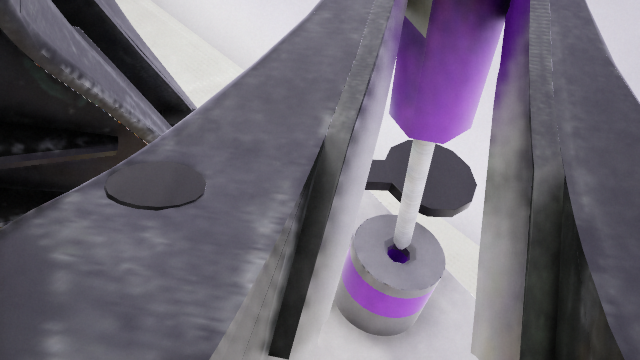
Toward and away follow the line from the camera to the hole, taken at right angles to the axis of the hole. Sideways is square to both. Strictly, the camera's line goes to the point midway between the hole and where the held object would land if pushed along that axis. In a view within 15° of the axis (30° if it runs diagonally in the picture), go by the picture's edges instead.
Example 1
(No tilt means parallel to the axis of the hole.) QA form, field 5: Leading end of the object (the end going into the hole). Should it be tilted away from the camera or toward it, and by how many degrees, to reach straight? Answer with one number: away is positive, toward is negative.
-20°
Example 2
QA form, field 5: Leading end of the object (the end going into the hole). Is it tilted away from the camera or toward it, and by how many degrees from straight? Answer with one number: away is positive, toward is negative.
20°
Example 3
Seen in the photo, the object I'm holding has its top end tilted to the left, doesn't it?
Yes
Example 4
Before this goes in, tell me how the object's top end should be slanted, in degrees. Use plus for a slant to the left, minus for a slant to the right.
-6°
